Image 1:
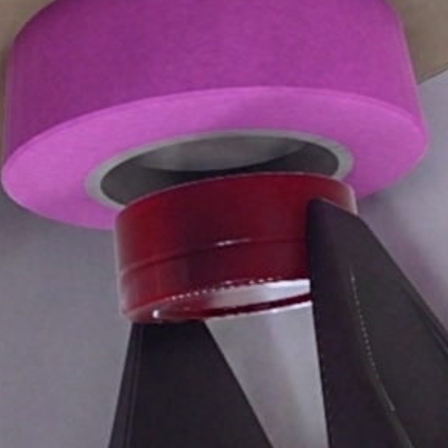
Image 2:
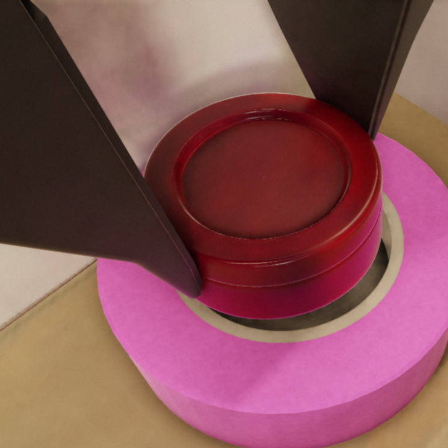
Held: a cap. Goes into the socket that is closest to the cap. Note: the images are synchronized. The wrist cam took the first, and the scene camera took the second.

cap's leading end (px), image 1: (234, 211)
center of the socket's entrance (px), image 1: (221, 180)
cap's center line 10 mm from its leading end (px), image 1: (241, 264)
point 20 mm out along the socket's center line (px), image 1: (231, 284)
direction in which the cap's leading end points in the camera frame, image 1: [-0.13, -0.90, 0.41]
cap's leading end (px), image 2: (273, 226)
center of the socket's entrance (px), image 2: (286, 238)
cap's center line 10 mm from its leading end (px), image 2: (267, 194)
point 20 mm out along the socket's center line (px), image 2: (278, 174)
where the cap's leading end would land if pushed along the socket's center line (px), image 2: (277, 246)
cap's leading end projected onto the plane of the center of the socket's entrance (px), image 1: (231, 175)
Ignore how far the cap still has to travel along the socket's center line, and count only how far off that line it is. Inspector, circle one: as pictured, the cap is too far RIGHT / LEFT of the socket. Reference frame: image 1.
Right
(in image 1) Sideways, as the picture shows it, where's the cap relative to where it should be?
Too far right
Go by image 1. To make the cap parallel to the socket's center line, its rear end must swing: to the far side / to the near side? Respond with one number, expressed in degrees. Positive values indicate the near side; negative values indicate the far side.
+1
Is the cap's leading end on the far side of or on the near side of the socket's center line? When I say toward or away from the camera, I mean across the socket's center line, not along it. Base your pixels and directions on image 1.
near side
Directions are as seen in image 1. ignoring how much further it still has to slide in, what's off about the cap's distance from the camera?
it's too close
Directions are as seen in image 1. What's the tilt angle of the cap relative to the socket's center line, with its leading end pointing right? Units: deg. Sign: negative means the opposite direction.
-1
